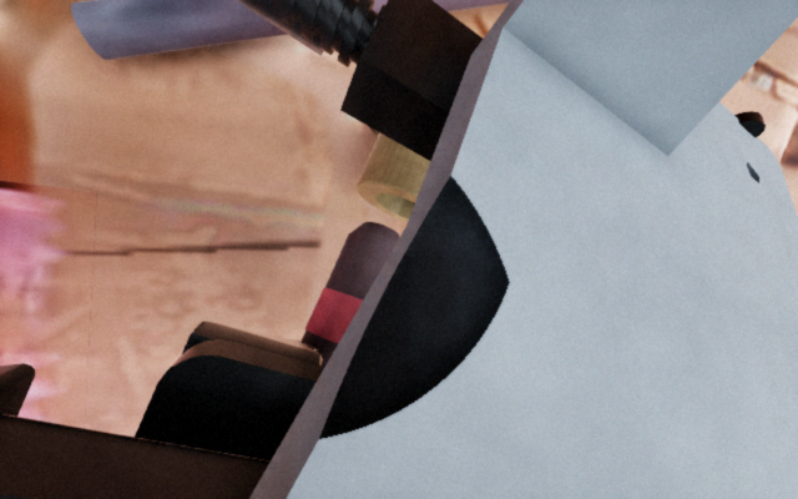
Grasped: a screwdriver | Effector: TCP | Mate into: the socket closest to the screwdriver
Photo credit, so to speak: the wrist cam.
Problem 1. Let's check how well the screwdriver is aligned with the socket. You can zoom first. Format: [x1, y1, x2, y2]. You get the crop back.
[240, 180, 490, 430]
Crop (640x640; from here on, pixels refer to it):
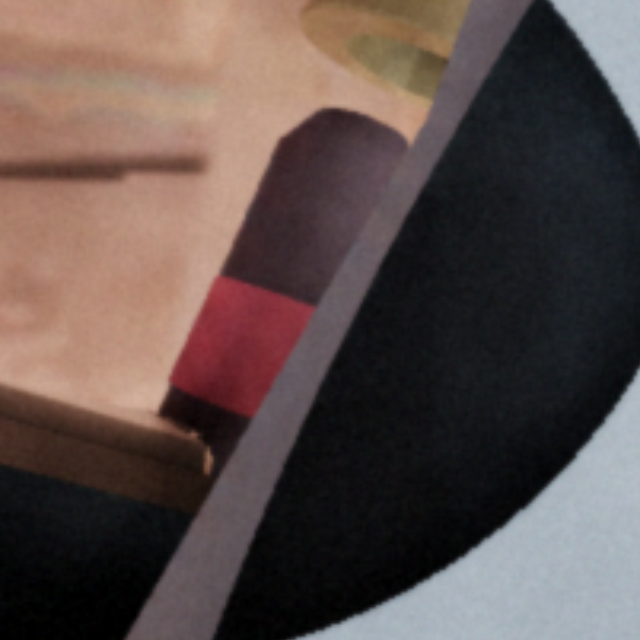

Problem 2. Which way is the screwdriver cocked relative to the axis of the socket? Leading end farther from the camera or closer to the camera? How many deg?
5° farther

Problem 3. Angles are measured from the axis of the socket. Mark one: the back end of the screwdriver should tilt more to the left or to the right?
left

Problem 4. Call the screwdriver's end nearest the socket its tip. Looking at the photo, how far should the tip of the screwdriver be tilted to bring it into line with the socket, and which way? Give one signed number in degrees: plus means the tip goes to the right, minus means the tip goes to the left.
2°

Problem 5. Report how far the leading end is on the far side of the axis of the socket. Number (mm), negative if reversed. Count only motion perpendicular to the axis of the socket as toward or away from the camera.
-2

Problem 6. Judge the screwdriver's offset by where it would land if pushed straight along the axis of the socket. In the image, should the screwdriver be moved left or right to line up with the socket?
Right

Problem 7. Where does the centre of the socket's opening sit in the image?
(421, 74)

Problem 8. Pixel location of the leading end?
(363, 128)

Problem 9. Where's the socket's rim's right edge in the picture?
(498, 107)

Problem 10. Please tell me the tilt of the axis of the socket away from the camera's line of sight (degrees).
75

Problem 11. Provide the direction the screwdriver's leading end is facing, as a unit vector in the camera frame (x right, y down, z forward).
[0.32, -0.92, 0.23]

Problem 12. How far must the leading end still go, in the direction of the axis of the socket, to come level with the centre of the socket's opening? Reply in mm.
13 mm

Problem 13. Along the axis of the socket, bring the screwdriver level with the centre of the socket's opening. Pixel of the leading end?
(392, 59)

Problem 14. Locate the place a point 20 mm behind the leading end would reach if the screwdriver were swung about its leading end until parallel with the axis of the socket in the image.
(315, 242)
